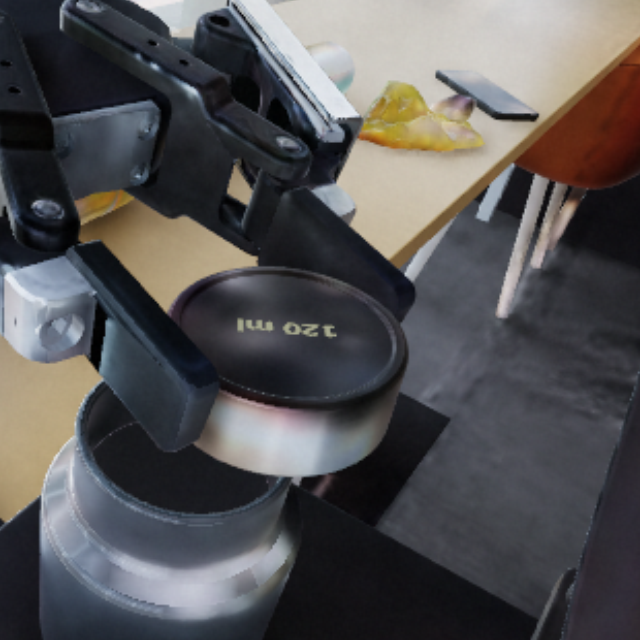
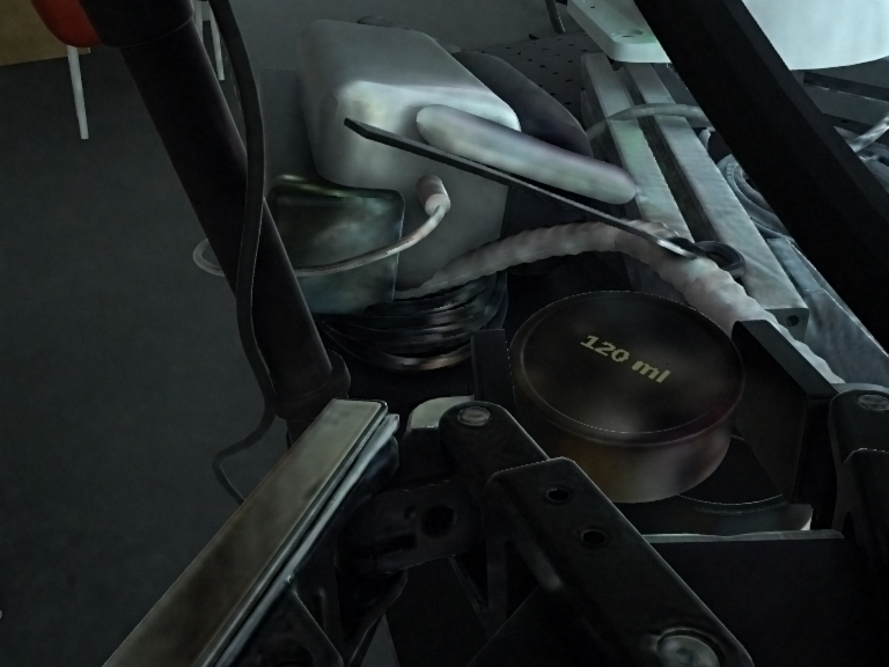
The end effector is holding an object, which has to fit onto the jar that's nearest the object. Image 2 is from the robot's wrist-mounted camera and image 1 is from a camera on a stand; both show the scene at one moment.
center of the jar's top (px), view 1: (189, 429)
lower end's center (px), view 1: (275, 395)
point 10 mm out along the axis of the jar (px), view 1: (196, 390)
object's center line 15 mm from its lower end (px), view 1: (285, 334)
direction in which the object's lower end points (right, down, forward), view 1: [-0.07, 0.72, 0.69]
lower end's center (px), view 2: (616, 415)
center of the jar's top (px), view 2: (713, 430)
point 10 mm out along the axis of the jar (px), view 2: (718, 393)
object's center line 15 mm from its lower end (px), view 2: (623, 363)
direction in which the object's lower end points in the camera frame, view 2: [0.03, 0.79, 0.61]
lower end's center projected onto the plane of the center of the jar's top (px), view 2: (616, 426)
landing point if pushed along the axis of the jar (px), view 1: (272, 405)

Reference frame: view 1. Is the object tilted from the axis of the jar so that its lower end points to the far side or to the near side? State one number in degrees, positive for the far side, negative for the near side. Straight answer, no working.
-1.2

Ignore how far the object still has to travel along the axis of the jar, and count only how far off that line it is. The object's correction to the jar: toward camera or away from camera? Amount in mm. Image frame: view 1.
Toward camera, 13.5 mm.

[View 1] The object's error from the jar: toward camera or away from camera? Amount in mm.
Away from camera, 13.5 mm.

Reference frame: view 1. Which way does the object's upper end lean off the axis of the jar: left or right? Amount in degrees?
left, 5.9°

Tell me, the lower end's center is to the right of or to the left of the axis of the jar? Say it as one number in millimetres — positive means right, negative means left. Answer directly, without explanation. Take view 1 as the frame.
15.4

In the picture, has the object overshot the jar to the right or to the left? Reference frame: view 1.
It has overshot to the right.
